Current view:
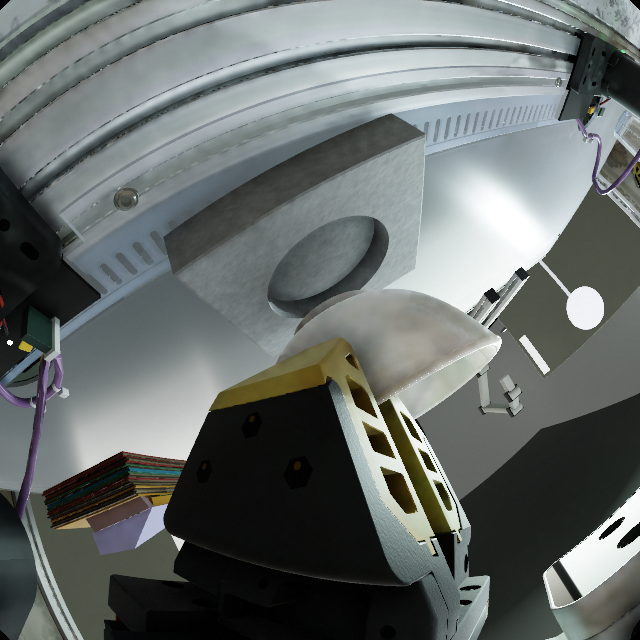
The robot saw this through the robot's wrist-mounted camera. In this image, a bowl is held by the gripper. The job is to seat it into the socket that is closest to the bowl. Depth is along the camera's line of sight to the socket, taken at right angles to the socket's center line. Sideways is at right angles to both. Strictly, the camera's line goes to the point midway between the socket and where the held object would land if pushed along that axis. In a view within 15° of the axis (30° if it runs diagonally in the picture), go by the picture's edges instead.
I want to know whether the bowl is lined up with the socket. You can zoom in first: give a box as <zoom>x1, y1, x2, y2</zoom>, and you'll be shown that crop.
<zoom>150, 160, 490, 500</zoom>
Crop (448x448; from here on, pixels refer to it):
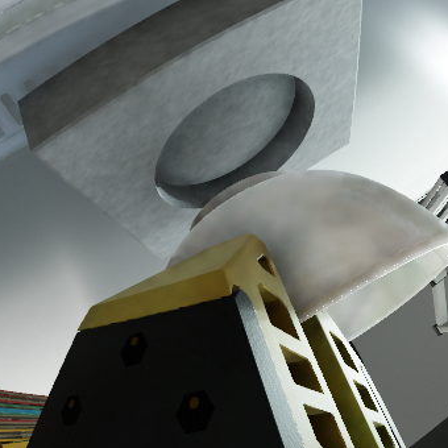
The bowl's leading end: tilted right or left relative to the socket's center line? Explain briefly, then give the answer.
Leading end at (246, 214)
30 mm back along its center line: (283, 277)
If it were straight, that would be at (287, 276)
The difference has a component of 3.8 px left
At about 2.72 px/mm, that's 3.8 / 2.72 = 1.4 mm
Its rear end leans asin(1.4 / 30) = 3° that way, so its leading end points right
Answer: Right
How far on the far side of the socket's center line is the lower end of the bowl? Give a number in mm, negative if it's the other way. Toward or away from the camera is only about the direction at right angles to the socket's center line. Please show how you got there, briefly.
Leading end at (246, 214), socket at (240, 148)
Gap along the axis ≈ 35.5 mm
Pushed straight in, it lands at (204, 152)
Its miss has a component of 16.8 px to the near side
Scale that way ≈ 1.2 px/mm
Offset = 16.8 / 1.2 = 14.0 mm
Answer: -14.0
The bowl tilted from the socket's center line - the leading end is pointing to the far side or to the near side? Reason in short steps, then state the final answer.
Leading end at (246, 214)
30 mm back along its center line: (283, 277)
If it were straight, that would be at (287, 276)
The difference has a component of 1.3 px to the near side
At about 0.63 px/mm, that's 1.3 / 0.63 = 2.1 mm
Its rear end leans asin(2.1 / 30) = 4° that way, so its leading end points to the far side
Answer: Far side
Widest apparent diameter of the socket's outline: 184 px
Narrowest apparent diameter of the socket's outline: 100 px
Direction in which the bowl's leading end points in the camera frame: [-0.42, -0.76, 0.49]
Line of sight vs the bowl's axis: 63°
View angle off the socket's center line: 58°
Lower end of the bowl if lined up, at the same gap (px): (281, 205)
